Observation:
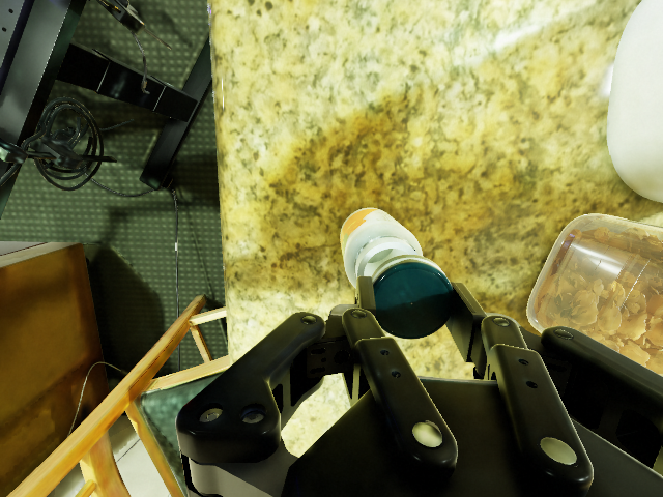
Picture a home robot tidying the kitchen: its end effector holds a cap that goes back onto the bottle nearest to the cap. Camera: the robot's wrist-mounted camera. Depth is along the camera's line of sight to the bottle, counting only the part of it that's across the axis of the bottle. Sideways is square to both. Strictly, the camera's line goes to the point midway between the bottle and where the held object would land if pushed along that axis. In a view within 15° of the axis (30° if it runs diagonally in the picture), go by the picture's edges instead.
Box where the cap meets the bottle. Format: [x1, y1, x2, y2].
[330, 220, 470, 360]
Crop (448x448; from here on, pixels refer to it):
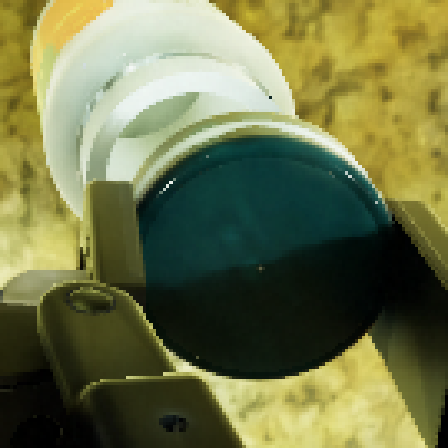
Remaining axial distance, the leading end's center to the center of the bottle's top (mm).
18.1 mm
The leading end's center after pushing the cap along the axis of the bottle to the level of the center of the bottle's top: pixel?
(222, 189)
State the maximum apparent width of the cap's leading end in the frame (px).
256 px
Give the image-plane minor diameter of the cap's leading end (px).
228 px
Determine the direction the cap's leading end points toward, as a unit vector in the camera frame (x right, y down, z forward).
[0.08, -0.29, 0.95]
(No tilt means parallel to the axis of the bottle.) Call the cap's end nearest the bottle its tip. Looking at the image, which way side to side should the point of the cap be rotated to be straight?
Left
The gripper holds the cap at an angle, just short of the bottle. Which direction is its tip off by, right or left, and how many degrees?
Right, 5 degrees
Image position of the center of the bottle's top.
(193, 176)
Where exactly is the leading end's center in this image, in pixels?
(246, 228)
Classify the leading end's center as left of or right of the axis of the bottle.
right
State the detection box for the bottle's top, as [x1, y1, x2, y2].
[87, 73, 300, 273]
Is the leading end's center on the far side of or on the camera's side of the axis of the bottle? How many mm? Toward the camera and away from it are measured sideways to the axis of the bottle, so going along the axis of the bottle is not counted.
far side, 4.8 mm
